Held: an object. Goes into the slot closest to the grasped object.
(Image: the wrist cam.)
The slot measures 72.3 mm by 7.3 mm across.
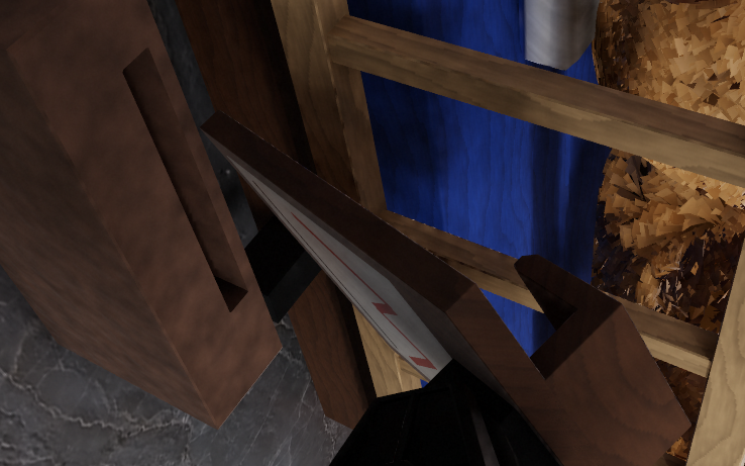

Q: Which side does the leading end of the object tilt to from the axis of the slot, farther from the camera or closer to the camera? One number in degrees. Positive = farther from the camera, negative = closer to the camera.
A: 28

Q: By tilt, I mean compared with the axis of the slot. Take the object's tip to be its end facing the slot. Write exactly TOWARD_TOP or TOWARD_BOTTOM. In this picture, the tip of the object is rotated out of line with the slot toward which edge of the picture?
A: TOWARD_TOP

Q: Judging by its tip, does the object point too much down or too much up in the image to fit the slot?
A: up

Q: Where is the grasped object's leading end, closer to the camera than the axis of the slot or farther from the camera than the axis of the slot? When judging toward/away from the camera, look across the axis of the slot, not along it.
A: Farther

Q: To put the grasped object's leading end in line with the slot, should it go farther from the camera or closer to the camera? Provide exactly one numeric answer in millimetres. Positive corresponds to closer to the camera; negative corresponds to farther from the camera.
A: 7

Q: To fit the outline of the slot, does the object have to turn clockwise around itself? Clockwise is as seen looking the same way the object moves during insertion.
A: Yes

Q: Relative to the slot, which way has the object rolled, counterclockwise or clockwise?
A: Counterclockwise

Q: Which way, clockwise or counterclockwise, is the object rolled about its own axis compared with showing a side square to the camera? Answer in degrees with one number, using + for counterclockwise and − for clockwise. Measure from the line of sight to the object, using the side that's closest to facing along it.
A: -9
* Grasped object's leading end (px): [314, 242]
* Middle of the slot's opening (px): [194, 198]
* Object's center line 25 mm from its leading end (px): [373, 289]
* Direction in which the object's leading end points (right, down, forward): [-0.48, -0.41, 0.78]
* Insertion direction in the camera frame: [-0.83, -0.36, 0.42]
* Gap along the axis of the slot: 26 mm
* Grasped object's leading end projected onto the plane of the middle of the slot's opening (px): [215, 201]
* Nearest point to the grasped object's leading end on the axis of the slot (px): [295, 239]
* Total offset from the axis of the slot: 7 mm
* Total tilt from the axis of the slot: 29°
